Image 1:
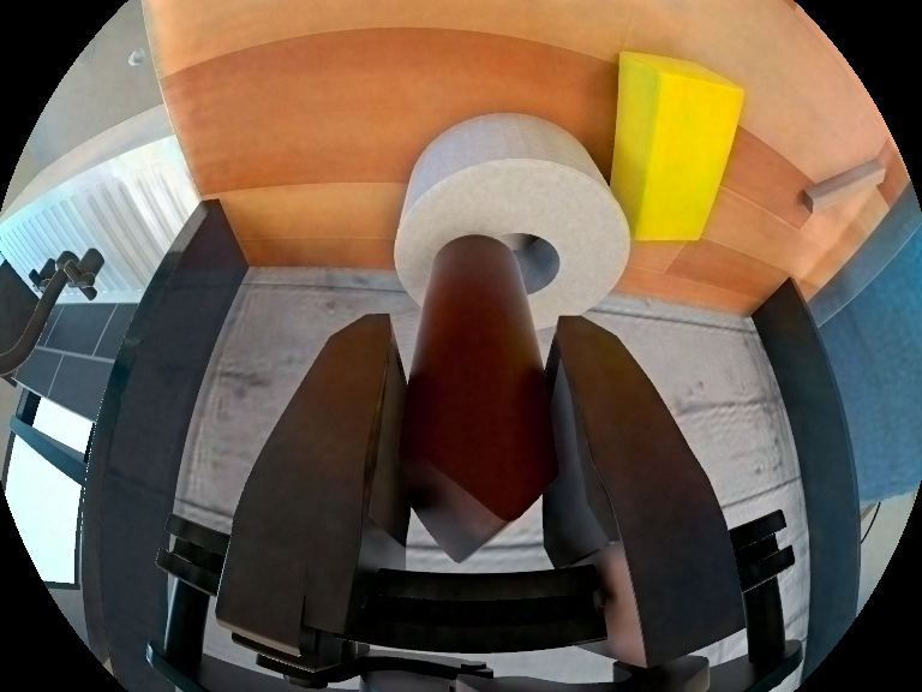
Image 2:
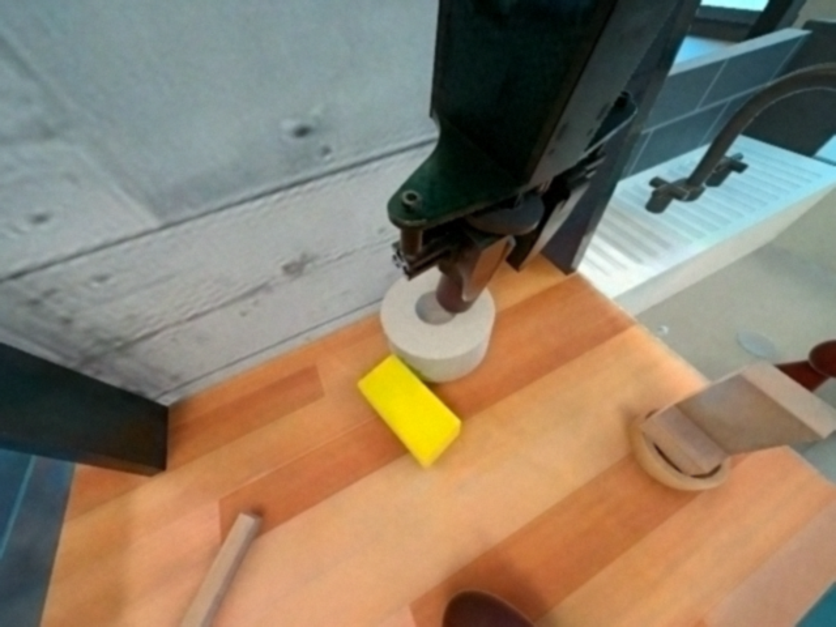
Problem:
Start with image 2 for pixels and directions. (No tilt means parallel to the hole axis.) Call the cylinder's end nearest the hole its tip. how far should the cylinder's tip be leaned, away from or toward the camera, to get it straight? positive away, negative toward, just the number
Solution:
-13°

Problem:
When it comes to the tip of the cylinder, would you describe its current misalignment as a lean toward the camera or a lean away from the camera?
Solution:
Away

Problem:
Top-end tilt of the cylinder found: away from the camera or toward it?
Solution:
The top end is tilted 13° toward the camera.

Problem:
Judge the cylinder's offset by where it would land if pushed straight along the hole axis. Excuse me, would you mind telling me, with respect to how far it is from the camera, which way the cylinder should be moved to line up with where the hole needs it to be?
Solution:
Nearer the camera

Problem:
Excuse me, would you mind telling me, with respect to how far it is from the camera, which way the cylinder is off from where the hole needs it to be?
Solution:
Too far from the camera

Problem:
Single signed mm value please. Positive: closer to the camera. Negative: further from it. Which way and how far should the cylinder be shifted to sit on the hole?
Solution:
5

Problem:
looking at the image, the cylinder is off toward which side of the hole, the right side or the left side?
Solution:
the right side

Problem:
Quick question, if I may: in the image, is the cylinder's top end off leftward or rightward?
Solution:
It is off 11° rightward.
